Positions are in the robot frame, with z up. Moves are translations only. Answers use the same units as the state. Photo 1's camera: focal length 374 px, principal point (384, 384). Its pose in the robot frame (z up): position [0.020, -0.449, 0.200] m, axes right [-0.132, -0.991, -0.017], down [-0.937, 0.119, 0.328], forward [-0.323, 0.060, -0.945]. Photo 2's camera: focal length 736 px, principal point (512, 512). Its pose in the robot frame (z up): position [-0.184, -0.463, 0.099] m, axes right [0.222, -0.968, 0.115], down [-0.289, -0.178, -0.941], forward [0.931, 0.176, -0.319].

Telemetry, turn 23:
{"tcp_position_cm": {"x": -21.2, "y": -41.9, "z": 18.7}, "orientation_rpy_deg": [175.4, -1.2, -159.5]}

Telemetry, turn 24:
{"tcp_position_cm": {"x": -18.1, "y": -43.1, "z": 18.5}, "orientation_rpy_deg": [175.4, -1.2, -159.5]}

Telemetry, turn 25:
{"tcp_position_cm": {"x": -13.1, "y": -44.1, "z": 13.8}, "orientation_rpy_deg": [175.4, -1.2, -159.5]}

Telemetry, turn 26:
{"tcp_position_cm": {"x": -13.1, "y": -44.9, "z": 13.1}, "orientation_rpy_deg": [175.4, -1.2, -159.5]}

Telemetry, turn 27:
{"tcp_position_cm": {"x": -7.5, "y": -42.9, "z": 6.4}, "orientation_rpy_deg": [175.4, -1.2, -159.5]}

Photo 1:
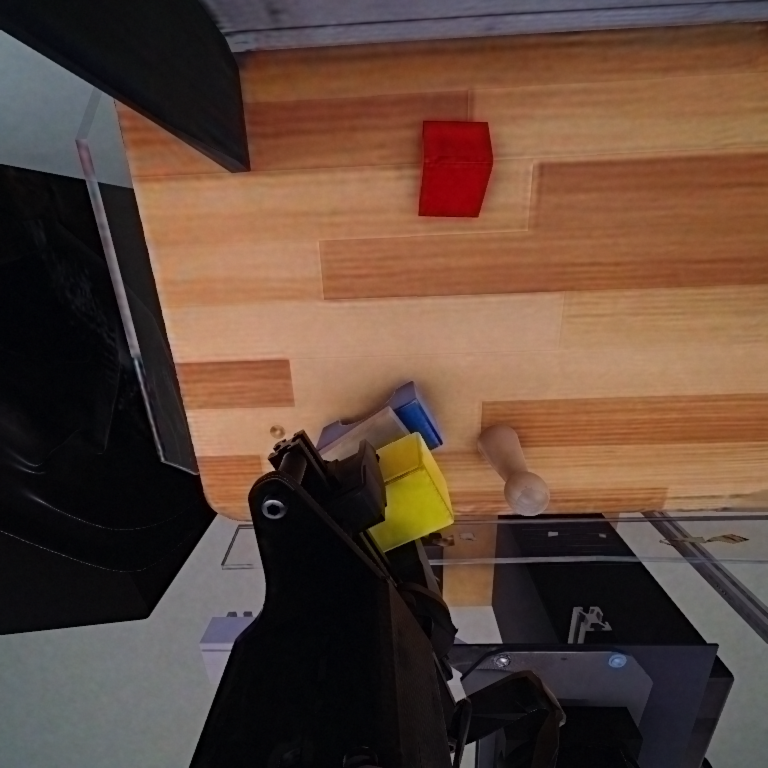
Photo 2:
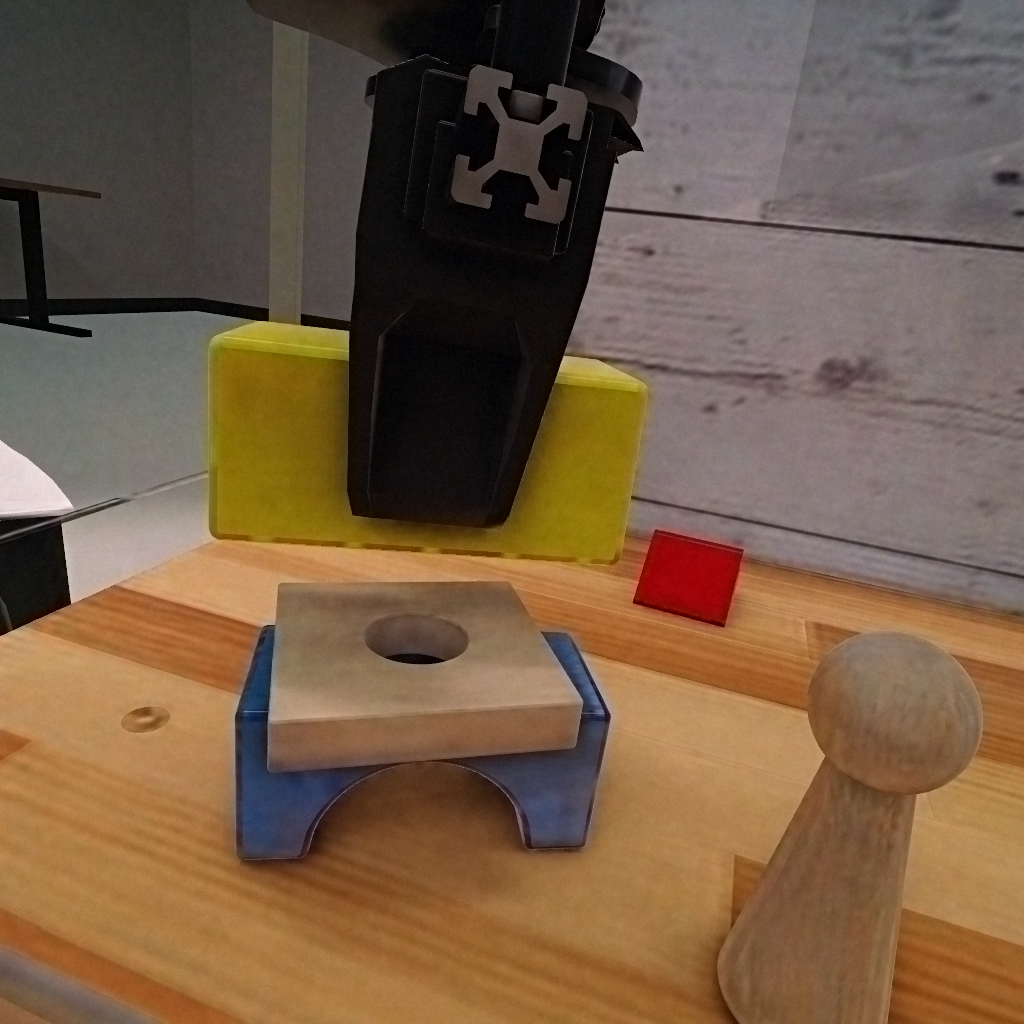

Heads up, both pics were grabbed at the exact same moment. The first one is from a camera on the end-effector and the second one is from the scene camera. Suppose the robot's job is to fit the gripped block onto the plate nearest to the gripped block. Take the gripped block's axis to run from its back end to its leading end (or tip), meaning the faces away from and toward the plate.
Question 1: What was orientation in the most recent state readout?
[175.4, -1.2, -159.5]
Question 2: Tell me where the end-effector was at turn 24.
{"x": -18.1, "y": -43.1, "z": 18.5}
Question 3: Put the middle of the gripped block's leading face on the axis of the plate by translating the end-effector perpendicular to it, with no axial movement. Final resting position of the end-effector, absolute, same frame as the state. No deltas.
{"x": -7.9, "y": -43.0, "z": 6.4}
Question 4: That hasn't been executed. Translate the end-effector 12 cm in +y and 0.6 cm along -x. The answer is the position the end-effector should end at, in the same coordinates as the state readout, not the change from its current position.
{"x": -8.1, "y": -30.9, "z": 6.4}
